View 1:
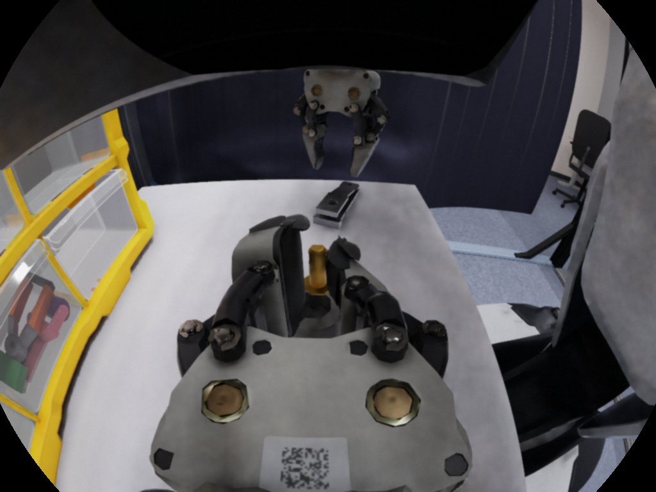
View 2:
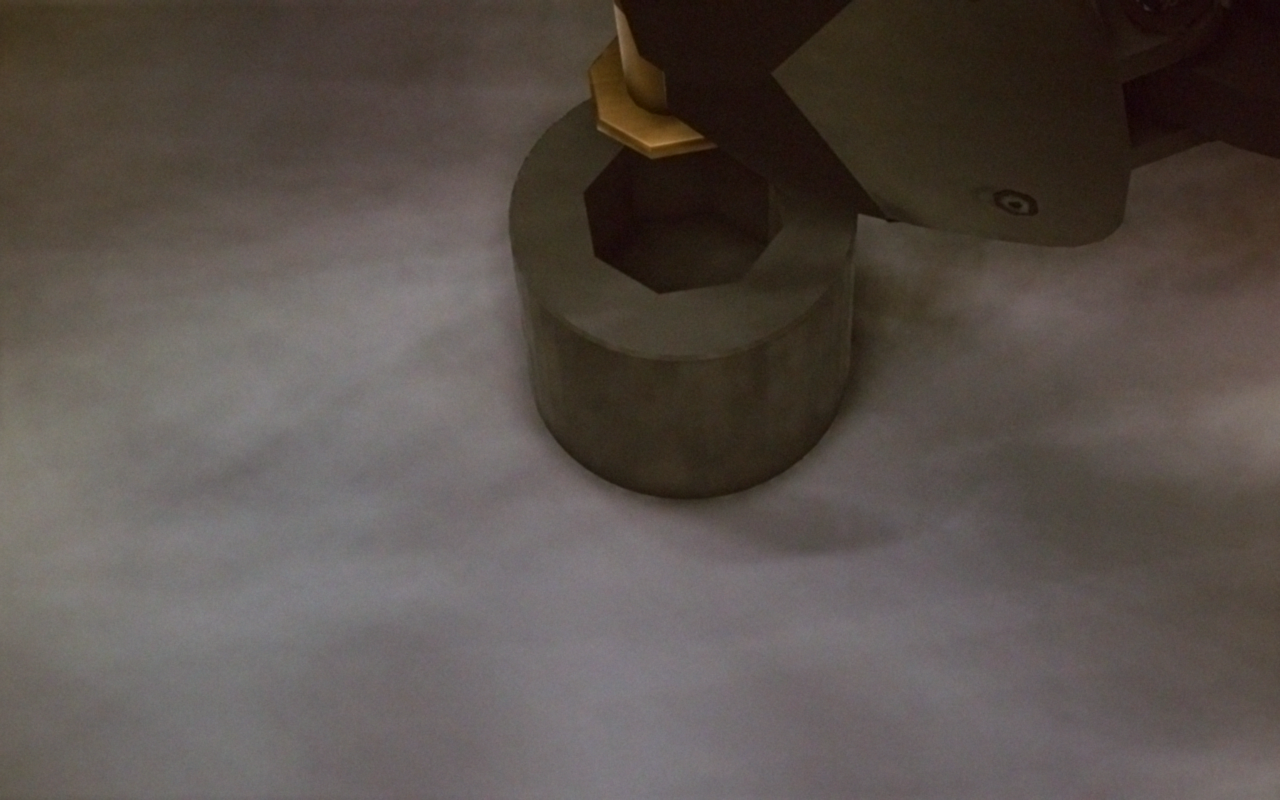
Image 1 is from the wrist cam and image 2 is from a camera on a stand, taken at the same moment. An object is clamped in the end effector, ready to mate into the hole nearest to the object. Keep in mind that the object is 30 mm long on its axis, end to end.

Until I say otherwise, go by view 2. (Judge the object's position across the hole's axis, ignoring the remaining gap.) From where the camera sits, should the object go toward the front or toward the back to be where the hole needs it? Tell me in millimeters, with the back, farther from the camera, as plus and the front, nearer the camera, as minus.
-3 mm

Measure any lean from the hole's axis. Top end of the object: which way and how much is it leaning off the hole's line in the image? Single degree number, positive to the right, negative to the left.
-3°

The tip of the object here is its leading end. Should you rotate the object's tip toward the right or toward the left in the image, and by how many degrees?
Toward the left, 3°

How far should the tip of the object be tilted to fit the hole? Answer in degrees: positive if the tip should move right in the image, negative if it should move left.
-3°

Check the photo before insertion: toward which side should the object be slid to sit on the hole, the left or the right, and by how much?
The right, 1 mm
